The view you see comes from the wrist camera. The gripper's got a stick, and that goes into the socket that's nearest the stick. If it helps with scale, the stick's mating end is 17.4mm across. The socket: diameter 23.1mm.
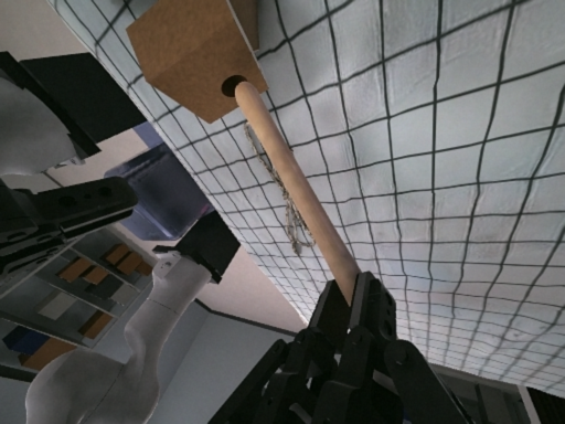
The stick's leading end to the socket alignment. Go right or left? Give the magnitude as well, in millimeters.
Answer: Left, 5.1 mm

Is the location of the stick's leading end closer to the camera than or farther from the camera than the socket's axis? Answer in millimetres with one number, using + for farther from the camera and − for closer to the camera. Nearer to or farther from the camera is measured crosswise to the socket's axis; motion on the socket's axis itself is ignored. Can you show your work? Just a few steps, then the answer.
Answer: Leading end at (242, 88), socket at (234, 86)
Gap along the axis ≈ 14.8 mm
Pushed straight in, it lands at (235, 71)
Its miss has a component of 14.0 px closer to the camera
Scale that way ≈ 0.99 px/mm
Offset = 14.0 / 0.99 = 14.1 mm
=> -14.1

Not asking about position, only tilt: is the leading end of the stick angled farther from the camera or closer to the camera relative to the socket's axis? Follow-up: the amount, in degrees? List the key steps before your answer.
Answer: Leading end at (242, 88)
50 mm back along its center line: (274, 144)
If it were straight, that would be at (268, 149)
The difference has a component of 1.8 px closer to the camera
At about 0.53 px/mm, that's 1.8 / 0.53 = 3.4 mm
Its rear end leans asin(3.4 / 50) = 4° that way, so its leading end points farther from the camera
=> Farther, 4°
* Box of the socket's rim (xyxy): [221, 75, 248, 97]
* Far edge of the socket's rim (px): (238, 95)
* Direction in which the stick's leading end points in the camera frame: [-0.47, -0.87, 0.12]
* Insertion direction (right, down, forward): [-0.38, -0.92, 0.04]
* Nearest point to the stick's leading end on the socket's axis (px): (241, 102)
